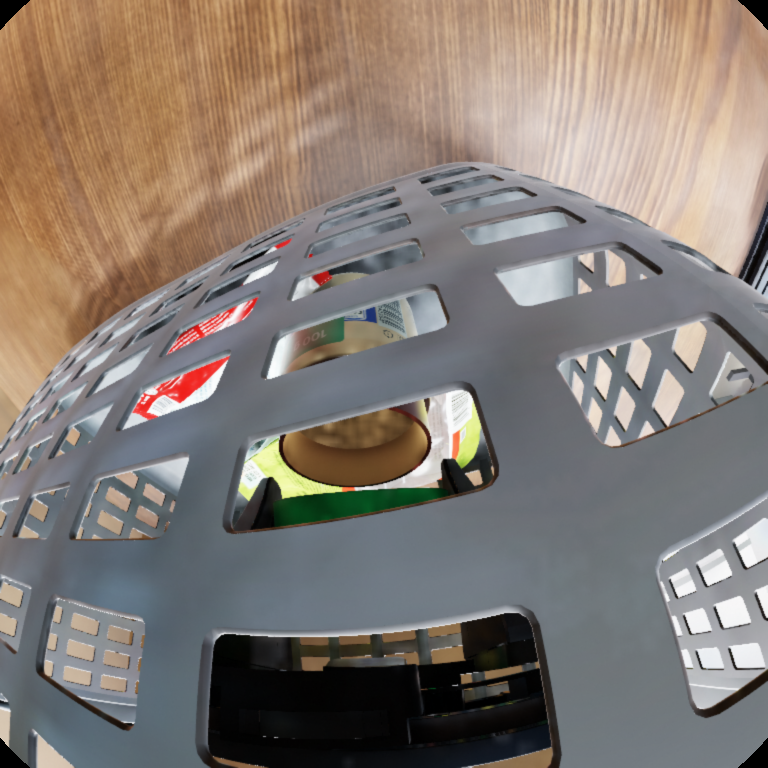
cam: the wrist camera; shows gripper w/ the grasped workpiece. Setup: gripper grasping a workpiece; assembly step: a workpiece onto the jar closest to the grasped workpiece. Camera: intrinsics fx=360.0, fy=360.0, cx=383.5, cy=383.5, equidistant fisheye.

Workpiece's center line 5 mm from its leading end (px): [361, 513]
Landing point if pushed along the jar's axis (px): [359, 464]
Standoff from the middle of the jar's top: 16.1 mm
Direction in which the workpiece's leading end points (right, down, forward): [-0.09, -0.91, 0.40]
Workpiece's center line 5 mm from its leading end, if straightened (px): [361, 512]
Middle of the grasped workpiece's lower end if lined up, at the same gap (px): [357, 490]
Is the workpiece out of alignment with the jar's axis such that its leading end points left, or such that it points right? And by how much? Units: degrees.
Left, 2 degrees
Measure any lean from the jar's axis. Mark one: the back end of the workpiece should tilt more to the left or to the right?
left
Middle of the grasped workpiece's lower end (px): [360, 500]
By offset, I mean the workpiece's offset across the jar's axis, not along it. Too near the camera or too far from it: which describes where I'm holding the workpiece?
Too far from it.
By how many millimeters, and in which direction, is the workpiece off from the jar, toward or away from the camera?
8.9 mm away from the camera
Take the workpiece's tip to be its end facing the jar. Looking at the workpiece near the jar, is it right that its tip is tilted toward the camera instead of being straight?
Yes
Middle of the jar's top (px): [355, 452]
